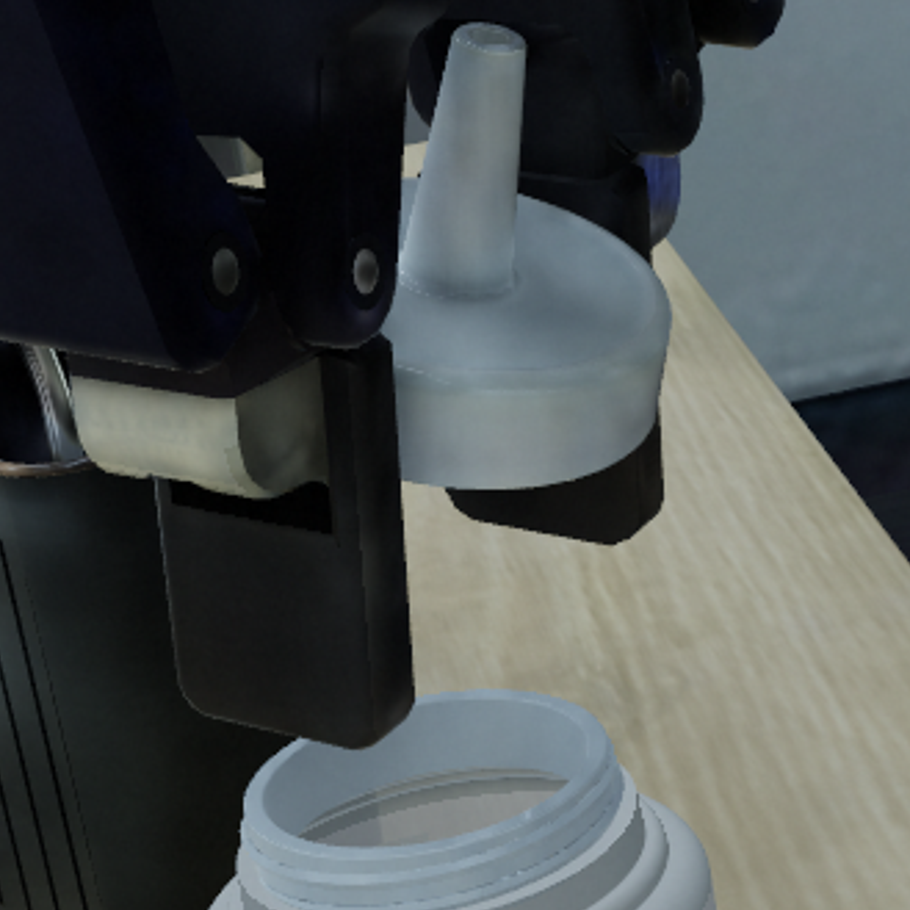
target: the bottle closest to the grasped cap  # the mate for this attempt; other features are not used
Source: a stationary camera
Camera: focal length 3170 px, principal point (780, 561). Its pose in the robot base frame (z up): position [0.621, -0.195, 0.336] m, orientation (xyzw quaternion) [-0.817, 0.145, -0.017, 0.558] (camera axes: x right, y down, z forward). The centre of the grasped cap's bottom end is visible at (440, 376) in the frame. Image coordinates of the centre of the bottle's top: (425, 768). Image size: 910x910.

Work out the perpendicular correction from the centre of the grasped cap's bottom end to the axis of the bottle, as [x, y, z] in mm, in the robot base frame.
[-8.9, -9.5, 0.0]
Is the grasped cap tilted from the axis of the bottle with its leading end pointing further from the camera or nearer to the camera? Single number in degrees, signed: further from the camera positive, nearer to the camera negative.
+12
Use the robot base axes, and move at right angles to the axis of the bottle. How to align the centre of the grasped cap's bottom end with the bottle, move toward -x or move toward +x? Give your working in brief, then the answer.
Move to the right ≈ -8.0 mm, along [1.00, -0.09, 0.00]
Move further from the camera ≈ -10.3 mm, along [0.09, 1.00, 0.00]
x: -8.0 × 1.0 + -10.3 × 0.09 = -8.9 mm
Answer: -x
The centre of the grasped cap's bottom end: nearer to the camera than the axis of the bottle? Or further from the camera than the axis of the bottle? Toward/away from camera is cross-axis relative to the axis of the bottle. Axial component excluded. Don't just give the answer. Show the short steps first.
Leading end at (440, 376), bottle at (425, 768)
Gap along the axis ≈ 33.5 mm
Pushed straight on, it lands at (501, 707)
Its miss has a component of 45.3 px further from the camera
Scale that way ≈ 4.41 px/mm
Offset = 45.3 / 4.41 = 10.3 mm
Answer: Further
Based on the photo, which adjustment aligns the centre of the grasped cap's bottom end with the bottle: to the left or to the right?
Left
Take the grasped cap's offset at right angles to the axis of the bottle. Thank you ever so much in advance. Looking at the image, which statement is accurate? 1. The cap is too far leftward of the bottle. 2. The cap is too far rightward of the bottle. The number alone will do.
2
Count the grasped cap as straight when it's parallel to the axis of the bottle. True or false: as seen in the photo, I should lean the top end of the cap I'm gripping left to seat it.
True
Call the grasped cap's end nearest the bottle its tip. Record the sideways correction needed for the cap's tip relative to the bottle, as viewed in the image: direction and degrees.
Right, 16°
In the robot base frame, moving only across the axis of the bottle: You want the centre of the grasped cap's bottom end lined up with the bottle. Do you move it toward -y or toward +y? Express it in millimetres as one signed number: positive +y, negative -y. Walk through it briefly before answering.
Move to the right ≈ -8.0 mm, along [1.00, -0.09, 0.00]
Move further from the camera ≈ -10.3 mm, along [0.09, 1.00, 0.00]
y: -8.0 × -0.09 + -10.3 × 1.0 = -9.6 mm
Answer: -9.6
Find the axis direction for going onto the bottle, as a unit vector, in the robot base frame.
[0.00, 0.00, -1.00]
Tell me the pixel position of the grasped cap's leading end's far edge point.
(431, 274)
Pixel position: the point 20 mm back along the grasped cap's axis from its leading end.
(470, 178)
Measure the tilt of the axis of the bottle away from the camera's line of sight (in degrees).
65
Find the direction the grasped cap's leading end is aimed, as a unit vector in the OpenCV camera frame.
[-0.19, 0.84, 0.51]
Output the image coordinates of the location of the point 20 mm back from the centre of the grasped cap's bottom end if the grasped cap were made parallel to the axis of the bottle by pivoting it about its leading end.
(401, 164)
